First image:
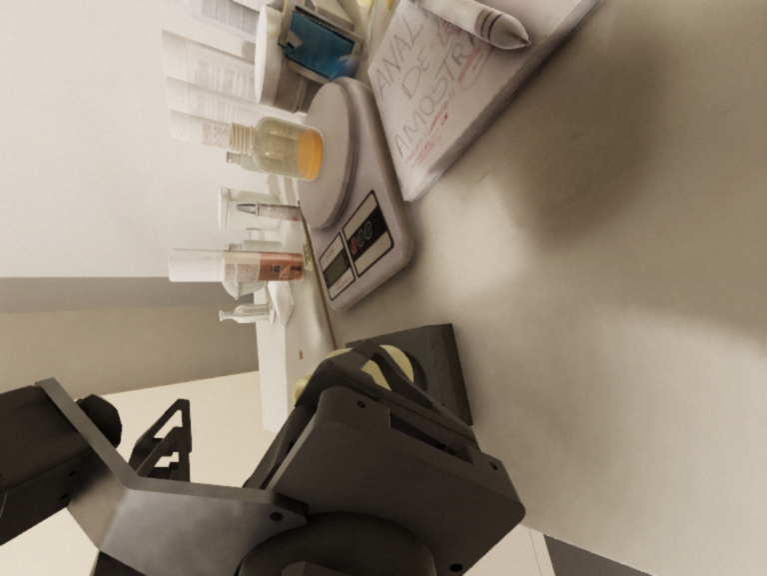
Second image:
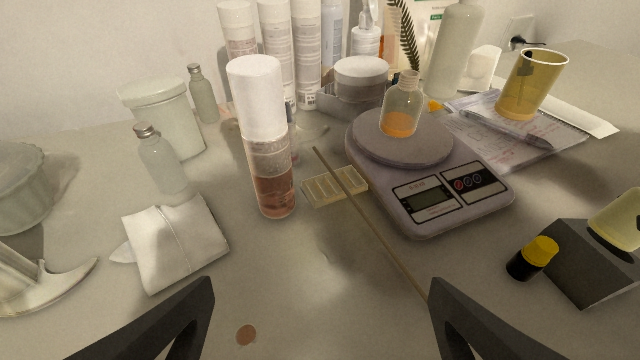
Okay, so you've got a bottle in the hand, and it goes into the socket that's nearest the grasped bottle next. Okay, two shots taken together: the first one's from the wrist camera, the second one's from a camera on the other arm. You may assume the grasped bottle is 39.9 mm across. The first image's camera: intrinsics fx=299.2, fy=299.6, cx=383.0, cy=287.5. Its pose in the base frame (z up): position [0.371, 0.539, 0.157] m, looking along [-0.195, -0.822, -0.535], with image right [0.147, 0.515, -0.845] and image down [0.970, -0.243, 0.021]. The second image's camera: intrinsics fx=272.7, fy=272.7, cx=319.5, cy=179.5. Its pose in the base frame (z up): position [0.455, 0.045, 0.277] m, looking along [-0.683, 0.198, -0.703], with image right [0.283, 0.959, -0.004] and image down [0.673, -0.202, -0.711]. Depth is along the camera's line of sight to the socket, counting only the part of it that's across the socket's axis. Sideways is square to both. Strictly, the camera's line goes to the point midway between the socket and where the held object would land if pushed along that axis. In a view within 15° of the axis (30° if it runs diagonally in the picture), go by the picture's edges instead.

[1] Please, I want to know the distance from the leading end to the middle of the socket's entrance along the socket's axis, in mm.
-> 5.2 mm

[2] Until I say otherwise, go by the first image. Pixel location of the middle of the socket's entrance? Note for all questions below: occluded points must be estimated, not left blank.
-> (397, 382)

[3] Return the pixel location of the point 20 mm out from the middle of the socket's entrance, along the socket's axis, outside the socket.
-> (380, 388)

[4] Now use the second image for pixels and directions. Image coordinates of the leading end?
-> (607, 236)

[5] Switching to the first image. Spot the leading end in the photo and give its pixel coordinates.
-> (388, 374)

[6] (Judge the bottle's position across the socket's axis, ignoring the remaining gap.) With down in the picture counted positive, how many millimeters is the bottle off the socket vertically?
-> -6.6 mm

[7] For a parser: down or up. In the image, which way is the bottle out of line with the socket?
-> up

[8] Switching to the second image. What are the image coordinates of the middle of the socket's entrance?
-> (609, 244)

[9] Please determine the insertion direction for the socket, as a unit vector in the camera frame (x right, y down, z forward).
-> [-0.37, 0.73, 0.57]

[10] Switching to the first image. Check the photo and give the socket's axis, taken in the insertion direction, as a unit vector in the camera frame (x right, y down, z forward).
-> [0.57, 0.08, 0.82]

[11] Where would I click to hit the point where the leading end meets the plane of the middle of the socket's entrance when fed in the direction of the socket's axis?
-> (393, 373)

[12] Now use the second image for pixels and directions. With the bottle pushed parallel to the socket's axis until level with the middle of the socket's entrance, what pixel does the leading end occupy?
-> (602, 239)

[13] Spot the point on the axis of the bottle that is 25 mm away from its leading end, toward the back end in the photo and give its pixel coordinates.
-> (632, 219)

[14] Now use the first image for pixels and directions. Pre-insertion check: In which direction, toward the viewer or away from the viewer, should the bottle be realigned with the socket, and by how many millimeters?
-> Toward the viewer, 1.6 mm

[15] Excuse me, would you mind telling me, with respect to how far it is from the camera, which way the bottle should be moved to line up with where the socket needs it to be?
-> Nearer the camera

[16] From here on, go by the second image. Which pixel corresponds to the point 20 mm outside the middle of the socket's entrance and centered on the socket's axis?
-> (630, 231)
